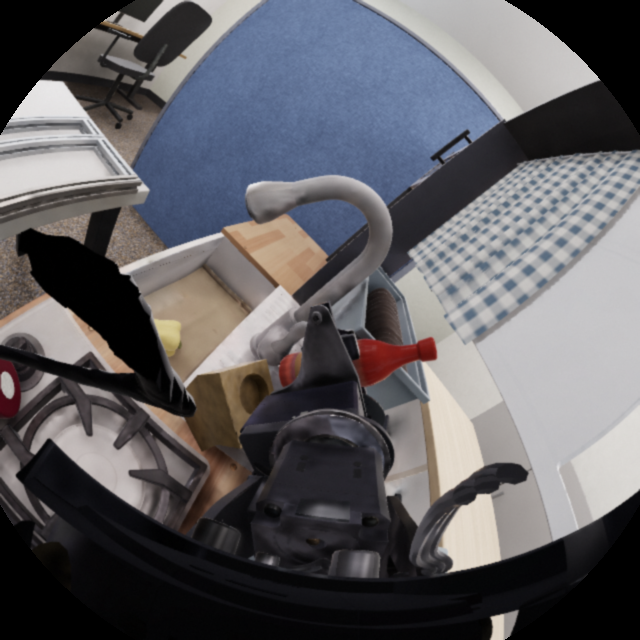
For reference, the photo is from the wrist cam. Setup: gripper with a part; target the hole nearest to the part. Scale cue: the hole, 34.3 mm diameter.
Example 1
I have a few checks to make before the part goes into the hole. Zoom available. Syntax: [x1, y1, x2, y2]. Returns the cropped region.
[200, 230, 480, 510]
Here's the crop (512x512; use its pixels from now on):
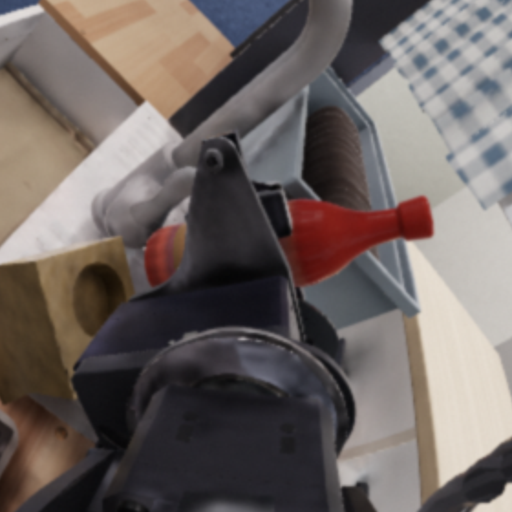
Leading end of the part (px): [159, 266]
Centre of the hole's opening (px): [101, 301]
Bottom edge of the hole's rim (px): [105, 340]
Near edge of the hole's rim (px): [72, 303]
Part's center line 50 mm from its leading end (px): [267, 249]
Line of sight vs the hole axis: 46.6°
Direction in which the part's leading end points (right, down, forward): [-0.90, 0.22, 0.36]
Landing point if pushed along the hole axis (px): [121, 270]
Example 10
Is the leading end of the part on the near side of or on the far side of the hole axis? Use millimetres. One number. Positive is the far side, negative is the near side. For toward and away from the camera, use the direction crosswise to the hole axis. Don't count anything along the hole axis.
15.8
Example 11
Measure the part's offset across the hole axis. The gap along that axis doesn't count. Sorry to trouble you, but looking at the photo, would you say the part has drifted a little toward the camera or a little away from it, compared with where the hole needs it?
away
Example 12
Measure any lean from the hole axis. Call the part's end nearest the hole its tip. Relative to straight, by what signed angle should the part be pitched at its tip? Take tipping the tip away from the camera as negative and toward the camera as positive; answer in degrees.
-4.8°
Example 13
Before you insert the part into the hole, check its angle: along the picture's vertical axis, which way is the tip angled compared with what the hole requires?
Down
